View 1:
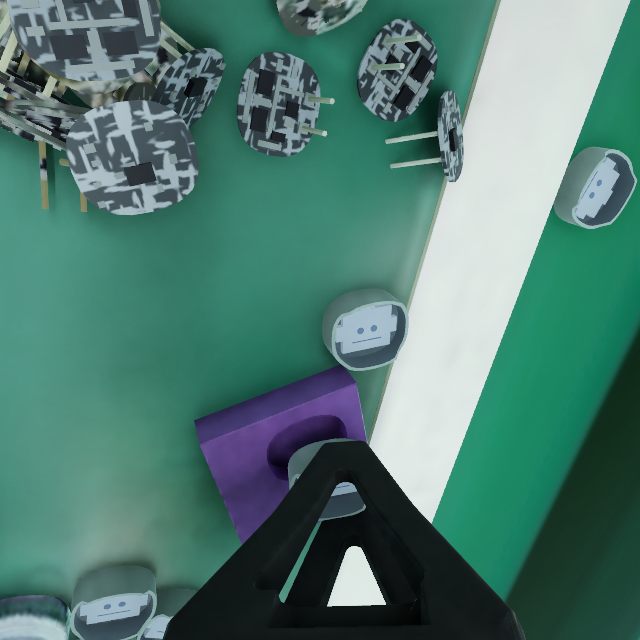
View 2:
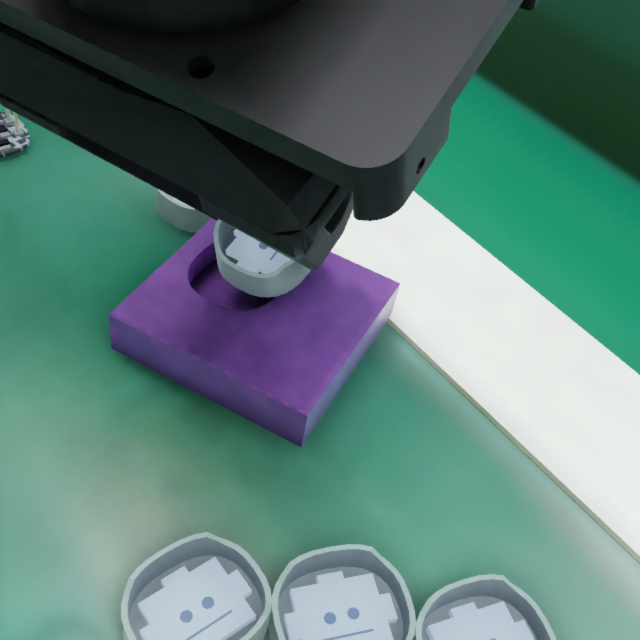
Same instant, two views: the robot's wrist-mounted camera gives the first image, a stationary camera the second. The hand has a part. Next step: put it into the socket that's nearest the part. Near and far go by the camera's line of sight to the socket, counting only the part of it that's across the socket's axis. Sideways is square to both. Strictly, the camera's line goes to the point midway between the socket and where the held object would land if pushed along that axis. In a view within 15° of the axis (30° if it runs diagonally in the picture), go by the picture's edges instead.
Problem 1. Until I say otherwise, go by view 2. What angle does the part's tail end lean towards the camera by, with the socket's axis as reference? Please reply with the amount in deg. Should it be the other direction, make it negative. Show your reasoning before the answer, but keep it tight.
Leading end at (270, 253)
10 mm back along its center line: (268, 230)
If it were straight, that would be at (273, 225)
The difference has a component of 5.1 px towards the camera
At about 2.46 px/mm, that's 5.1 / 2.46 = 2.1 mm
Its tail end leans asin(2.1 / 10) = 12° that way, so its leading end points away from the camera
Answer: 12

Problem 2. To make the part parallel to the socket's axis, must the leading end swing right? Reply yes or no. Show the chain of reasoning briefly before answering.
Leading end at (270, 253)
10 mm back along its center line: (268, 230)
If it were straight, that would be at (273, 225)
The difference has a component of 4.5 px left
At about 3.82 px/mm, that's 4.5 / 3.82 = 1.2 mm
Its tail end leans asin(1.2 / 10) = 7° that way, so its leading end points right
Answer: no

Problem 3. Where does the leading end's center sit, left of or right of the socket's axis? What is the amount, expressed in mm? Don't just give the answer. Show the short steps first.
Leading end at (270, 253), socket at (241, 270)
Gap along the axis ≈ 6.0 mm
Pushed straight in, it lands at (268, 269)
Its miss has a component of 26.1 px right
Scale that way ≈ 3.63 px/mm
Offset = 26.1 / 3.63 = 7.2 mm
Answer: right, 7.2 mm

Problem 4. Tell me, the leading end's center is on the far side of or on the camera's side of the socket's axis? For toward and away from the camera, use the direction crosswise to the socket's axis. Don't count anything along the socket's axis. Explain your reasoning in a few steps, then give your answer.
View 2: leading end at (270, 253), socket at (241, 270)
View 1: leading end at (329, 466), socket at (308, 448)
Let g be the gap along the axis, d the offset away from view 2's camera, and s the offset to the right in view 2
s ≈ 7.2 mm
In view 2 it looks 5.3 mm out along the axis: 0.73 g + 0.68 d - 0.02 s = 5.3
In view 1 it looks 3.6 mm across the axis (right is positive): 0.95 d + 0.31 s = 3.6
Solving: g = 6.1 mm, d = 1.4 mm
Answer: far side
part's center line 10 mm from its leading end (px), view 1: (333, 488)
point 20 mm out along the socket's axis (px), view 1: (329, 488)
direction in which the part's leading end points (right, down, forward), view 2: [-0.01, 0.53, 0.85]
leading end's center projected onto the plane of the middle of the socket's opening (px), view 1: (323, 454)

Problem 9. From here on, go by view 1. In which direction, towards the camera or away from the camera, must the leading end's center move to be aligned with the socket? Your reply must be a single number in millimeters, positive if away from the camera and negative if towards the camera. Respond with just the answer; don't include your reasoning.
-6.4

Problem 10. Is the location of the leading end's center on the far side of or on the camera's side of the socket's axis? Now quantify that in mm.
far side, 6.4 mm
